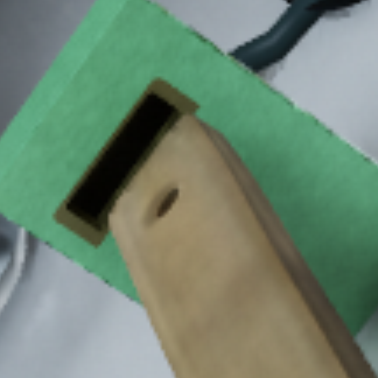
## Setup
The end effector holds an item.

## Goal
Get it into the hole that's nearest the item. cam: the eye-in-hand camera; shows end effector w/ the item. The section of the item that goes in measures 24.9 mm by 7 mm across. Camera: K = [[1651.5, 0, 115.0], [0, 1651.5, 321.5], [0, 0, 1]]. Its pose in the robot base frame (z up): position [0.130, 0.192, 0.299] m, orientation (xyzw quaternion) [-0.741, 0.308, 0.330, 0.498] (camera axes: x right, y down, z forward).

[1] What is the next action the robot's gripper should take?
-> Tilt the item's rear end 6 degrees toward the top of the picture, pivoting on its leading end. Move the item 4.8 mm left. Then push it straight in.

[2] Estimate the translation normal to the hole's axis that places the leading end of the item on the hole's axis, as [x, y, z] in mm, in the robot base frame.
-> [-3.2, 0.0, 3.6]

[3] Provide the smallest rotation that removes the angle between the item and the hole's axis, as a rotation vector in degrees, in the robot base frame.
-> [-4, 0, 4]

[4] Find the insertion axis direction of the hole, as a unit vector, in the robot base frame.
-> [0.00, 1.00, 0.00]

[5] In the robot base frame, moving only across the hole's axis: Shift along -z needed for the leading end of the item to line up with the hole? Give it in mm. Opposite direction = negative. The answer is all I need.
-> -3.6

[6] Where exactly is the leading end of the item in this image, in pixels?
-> (158, 170)

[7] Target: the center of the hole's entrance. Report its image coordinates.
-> (125, 162)

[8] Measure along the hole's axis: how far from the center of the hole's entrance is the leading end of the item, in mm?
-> Can't tell exactly from nearly end-on: roughly 0 to 29 mm. A look from the side would settle it.

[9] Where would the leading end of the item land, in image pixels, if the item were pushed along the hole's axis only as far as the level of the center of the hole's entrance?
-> (151, 158)

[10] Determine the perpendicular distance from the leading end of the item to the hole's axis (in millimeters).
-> 4.8 mm
